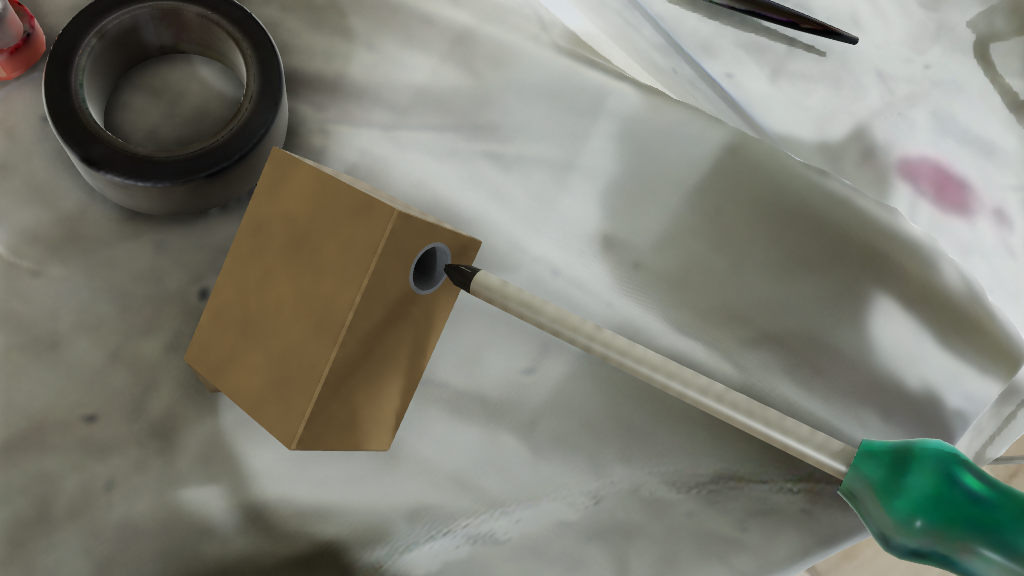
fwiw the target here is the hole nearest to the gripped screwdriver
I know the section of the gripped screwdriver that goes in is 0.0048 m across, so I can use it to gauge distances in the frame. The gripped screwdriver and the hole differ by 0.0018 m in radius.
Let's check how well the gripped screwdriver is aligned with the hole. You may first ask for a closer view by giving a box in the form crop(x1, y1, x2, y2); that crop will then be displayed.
crop(380, 140, 590, 350)
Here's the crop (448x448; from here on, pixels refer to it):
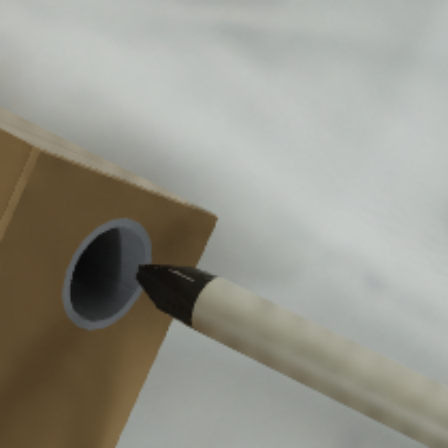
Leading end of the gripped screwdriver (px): (140, 270)
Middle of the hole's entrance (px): (108, 274)
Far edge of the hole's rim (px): (136, 289)
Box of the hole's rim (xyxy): [70, 226, 145, 321]
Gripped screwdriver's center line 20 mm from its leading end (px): (343, 371)
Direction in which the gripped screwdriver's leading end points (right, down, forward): [-0.82, -0.40, 0.40]
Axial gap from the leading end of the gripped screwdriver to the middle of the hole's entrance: 2.0 mm
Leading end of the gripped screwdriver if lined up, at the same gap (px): (125, 283)
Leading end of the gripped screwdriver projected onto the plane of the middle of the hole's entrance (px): (123, 261)
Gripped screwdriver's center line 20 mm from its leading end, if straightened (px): (320, 368)
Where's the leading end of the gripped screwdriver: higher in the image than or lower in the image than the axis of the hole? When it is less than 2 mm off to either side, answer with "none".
none
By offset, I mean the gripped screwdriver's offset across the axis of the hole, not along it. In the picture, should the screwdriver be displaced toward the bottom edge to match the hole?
Yes
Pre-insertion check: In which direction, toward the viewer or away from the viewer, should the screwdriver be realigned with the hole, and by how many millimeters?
Toward the viewer, 1.0 mm
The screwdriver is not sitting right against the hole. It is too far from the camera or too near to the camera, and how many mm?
Too far from the camera, by 1.0 mm.
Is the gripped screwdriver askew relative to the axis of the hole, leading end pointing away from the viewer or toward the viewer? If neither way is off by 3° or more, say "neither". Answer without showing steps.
Toward
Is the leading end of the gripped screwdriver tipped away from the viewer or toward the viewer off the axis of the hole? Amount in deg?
Toward, 11°
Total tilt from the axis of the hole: 11°
